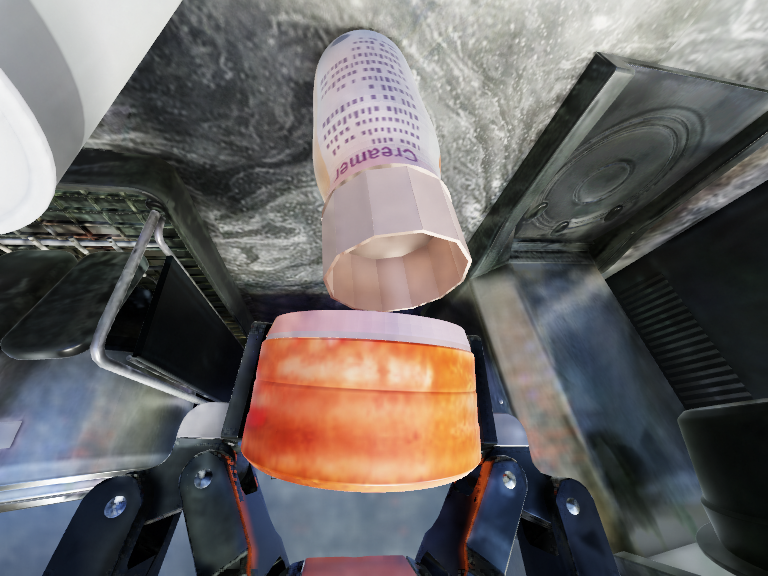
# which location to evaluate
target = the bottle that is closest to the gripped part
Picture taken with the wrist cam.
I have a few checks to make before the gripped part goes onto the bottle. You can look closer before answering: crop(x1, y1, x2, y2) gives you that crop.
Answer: crop(150, 70, 520, 440)
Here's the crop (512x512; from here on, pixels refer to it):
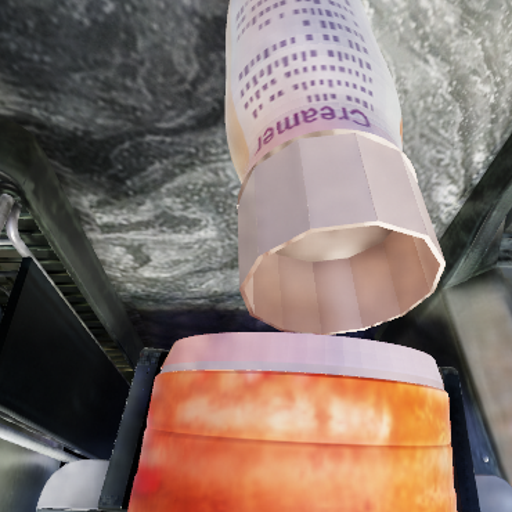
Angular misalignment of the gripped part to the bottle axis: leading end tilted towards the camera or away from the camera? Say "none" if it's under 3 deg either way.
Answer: Towards
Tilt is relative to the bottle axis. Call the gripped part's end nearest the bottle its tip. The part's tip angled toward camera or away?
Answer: toward
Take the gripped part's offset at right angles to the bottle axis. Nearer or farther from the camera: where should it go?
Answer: farther
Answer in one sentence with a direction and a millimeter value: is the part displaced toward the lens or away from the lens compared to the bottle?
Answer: It is displaced 10.9 mm toward the lens.
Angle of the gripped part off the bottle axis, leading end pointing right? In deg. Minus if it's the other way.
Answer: 11
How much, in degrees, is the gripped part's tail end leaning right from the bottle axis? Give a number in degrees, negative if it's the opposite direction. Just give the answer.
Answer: -11
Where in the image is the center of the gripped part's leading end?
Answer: [305, 359]
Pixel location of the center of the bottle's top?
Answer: [343, 290]
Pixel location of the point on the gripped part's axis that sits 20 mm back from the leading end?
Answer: [300, 440]
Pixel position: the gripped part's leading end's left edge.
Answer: [180, 353]
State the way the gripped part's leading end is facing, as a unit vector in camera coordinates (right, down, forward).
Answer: [0.05, -0.96, 0.29]
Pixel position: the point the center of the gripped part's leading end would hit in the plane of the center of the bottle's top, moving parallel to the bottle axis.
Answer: [296, 278]
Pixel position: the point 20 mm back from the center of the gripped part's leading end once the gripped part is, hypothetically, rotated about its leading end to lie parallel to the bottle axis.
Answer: [313, 438]
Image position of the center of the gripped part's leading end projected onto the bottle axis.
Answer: [356, 366]
